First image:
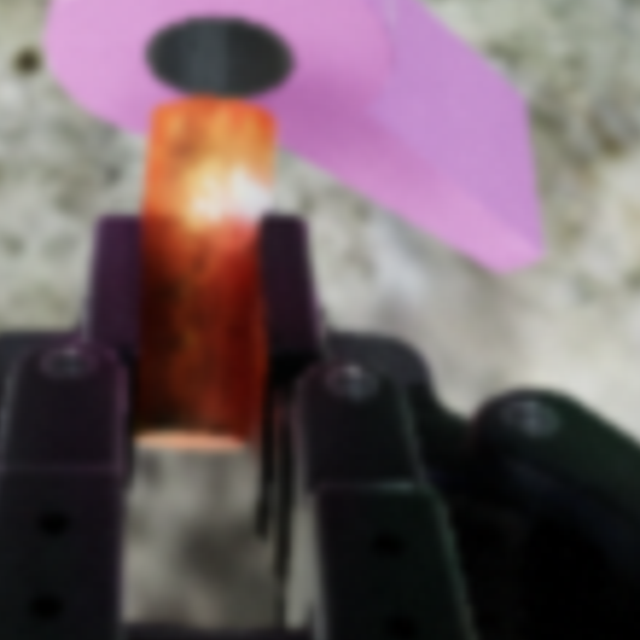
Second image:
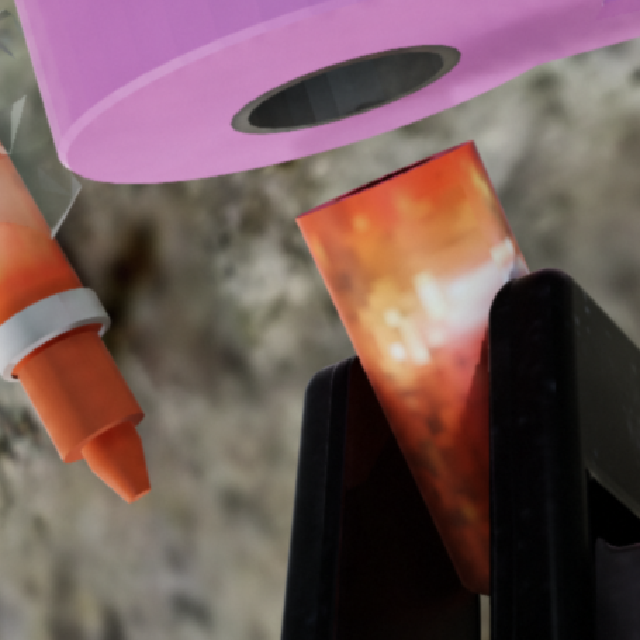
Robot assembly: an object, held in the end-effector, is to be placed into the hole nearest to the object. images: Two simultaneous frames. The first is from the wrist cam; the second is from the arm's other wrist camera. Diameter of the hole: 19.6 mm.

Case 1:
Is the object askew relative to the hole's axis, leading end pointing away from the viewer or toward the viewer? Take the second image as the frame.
Toward
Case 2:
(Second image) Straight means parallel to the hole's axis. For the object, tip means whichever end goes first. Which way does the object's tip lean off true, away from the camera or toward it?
Toward
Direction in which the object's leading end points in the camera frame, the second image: [-0.40, -0.92, -0.04]
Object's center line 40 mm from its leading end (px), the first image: (190, 435)
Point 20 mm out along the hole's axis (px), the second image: (413, 289)
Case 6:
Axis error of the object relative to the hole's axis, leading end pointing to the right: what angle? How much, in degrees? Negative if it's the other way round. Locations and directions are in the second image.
-6
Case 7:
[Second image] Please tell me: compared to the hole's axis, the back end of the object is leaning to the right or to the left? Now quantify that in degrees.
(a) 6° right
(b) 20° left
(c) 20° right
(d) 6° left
a
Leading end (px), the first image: (213, 120)
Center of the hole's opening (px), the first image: (219, 59)
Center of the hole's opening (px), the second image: (348, 91)
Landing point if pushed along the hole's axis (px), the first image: (217, 66)
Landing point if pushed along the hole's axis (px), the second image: (357, 93)
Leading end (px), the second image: (385, 178)
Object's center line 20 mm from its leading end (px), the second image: (467, 364)
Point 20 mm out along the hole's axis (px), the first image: (210, 186)
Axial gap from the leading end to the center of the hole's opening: 0.89 cm
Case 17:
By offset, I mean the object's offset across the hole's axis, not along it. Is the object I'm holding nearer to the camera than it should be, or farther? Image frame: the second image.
It's farther than it should be.
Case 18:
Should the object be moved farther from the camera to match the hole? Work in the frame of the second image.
No
